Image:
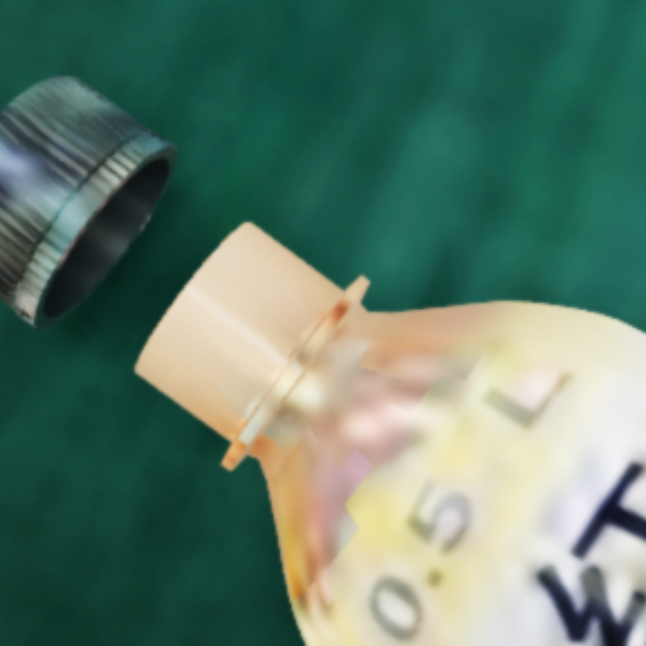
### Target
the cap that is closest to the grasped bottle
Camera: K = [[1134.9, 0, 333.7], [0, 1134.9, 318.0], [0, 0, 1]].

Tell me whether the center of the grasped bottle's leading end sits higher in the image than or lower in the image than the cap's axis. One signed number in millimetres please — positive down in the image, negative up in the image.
-0.2
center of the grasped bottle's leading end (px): (192, 296)
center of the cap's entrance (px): (107, 237)
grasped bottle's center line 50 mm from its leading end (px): (504, 522)
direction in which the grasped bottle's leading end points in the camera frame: [-0.81, -0.59, 0.02]
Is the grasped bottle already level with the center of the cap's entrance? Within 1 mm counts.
no
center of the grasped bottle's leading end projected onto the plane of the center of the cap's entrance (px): (107, 235)
